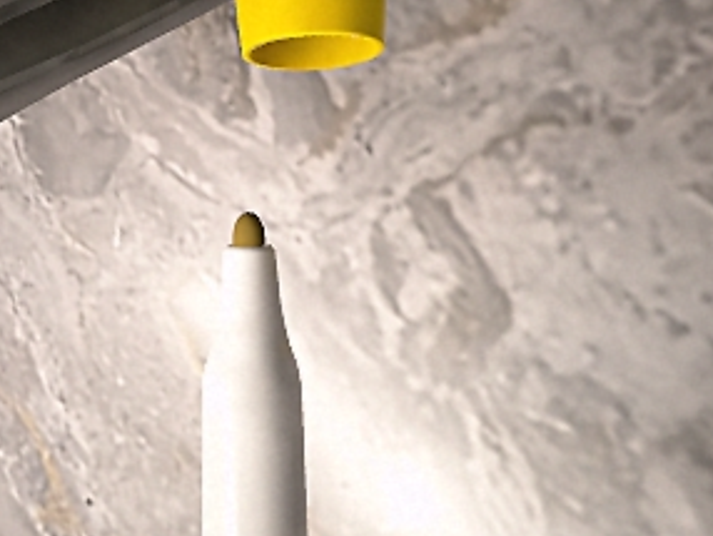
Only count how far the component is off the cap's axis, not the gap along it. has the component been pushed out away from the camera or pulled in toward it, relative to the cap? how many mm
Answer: pushed out away from the camera, 2.8 mm
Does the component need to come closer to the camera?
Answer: Yes.
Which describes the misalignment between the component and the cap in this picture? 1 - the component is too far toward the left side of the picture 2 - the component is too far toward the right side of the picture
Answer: 1
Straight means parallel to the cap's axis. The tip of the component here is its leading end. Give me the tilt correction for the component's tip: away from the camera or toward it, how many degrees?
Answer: Away from the camera, 11°
